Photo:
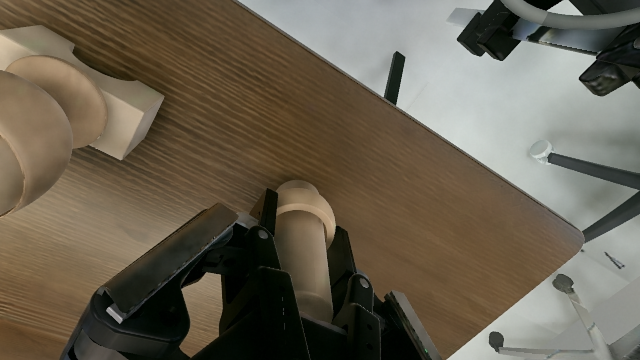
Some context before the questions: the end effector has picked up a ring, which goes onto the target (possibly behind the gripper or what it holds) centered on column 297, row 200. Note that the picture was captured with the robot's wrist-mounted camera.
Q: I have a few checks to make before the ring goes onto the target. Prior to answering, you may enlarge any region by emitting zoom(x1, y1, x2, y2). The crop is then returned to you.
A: zoom(220, 140, 350, 270)
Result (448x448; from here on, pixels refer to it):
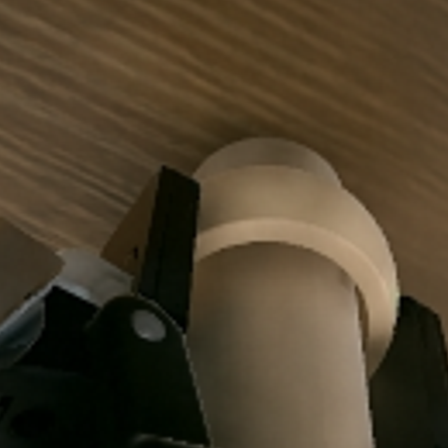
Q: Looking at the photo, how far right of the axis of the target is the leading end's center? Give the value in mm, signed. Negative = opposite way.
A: 0.0
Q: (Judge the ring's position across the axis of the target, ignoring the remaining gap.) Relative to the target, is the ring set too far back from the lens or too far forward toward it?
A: Too far forward toward the lens, 1.9 mm.
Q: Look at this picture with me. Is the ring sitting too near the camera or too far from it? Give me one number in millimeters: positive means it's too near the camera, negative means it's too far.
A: +1.9 mm
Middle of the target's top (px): (265, 207)
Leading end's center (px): (266, 266)
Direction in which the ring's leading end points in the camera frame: [-0.05, -0.49, 0.87]
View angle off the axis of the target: 32 degrees
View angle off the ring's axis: 36 degrees
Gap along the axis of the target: 21.5 mm
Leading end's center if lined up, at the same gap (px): (265, 276)
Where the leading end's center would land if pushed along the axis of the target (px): (265, 198)
